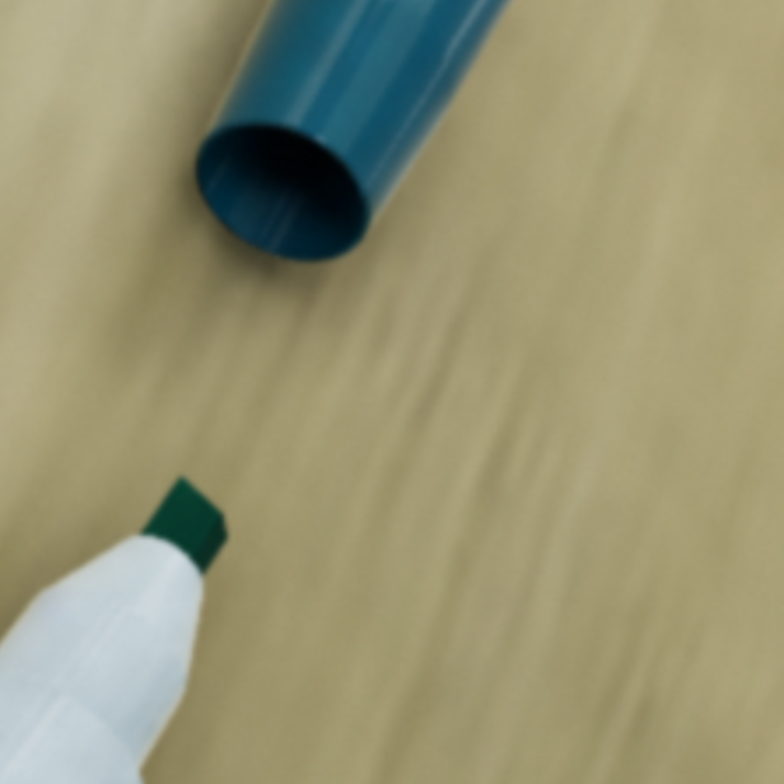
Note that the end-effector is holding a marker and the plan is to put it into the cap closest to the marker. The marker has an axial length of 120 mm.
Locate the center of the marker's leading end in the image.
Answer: (201, 491)

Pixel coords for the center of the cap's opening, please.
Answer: (281, 193)

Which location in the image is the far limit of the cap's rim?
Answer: (254, 244)

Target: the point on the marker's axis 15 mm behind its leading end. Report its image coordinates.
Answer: (97, 642)

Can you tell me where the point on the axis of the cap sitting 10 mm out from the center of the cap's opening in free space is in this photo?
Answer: (226, 290)

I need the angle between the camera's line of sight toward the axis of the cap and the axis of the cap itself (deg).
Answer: 50

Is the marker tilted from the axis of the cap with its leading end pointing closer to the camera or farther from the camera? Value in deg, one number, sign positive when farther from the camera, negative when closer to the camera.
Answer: 2

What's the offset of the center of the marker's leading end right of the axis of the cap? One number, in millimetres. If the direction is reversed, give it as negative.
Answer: 5.4

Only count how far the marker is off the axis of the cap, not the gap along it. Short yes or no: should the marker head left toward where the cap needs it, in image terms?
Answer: Yes

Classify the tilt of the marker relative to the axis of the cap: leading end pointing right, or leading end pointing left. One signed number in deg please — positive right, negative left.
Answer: 5

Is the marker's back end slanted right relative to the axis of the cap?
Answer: No
